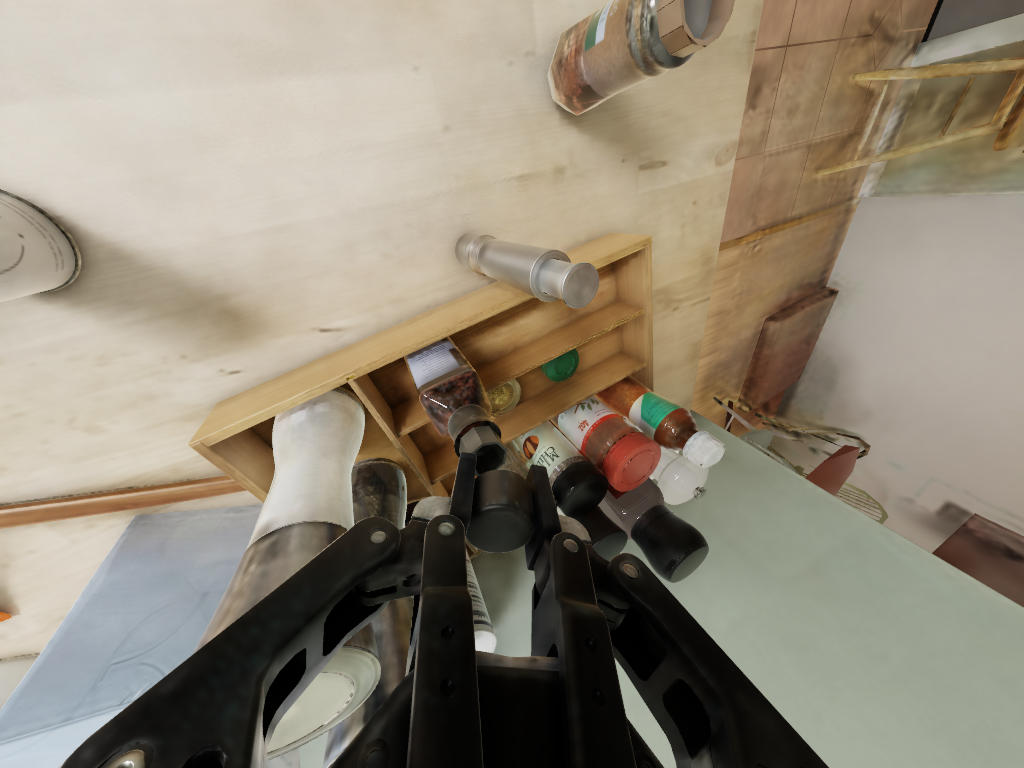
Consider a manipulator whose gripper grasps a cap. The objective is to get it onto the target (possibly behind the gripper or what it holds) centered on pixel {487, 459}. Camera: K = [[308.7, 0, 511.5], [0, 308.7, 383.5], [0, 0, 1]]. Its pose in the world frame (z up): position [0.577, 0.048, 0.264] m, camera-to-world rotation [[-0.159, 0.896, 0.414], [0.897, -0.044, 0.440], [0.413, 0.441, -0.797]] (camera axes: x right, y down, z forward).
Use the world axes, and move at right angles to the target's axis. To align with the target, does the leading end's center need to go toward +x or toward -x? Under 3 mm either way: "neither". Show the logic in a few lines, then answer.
Move to the right ≈ 2.6 mm, along [-0.48, 0.88, 0.00]
Move further from the camera ≈ 4.2 mm, along [0.88, 0.48, 0.00]
x: 2.6 × -0.48 + 4.2 × 0.88 = 2.4 mm
Answer: neither
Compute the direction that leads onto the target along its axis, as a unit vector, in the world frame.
[0.00, 0.00, -1.00]
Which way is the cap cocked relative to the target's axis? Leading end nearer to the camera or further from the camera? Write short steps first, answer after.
Leading end at (499, 493)
10 mm back along its center line: (499, 512)
If it were straight, that would be at (508, 511)
The difference has a component of 2.2 px nearer to the camera
At about 1.53 px/mm, that's 2.2 / 1.53 = 1.4 mm
Its back end leans asin(1.4 / 10) = 8° that way, so its leading end points further from the camera
Answer: Further
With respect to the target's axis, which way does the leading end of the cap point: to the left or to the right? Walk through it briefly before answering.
Leading end at (499, 493)
10 mm back along its center line: (499, 512)
If it were straight, that would be at (508, 511)
The difference has a component of 9.2 px to the left
At about 2.58 px/mm, that's 9.2 / 2.58 = 3.6 mm
Its back end leans asin(3.6 / 10) = 21° that way, so its leading end points to the right
Answer: Right
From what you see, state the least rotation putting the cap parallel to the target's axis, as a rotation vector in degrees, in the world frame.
[-22, -3, 0]
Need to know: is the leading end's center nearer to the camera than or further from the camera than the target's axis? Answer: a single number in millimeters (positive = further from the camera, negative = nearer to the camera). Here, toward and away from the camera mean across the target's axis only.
-4.2
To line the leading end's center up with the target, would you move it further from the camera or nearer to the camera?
Further
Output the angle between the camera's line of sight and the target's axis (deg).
46
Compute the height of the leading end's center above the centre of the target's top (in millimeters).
24.8
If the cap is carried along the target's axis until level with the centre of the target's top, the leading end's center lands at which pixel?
(480, 456)
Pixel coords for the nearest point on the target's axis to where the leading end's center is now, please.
(507, 495)
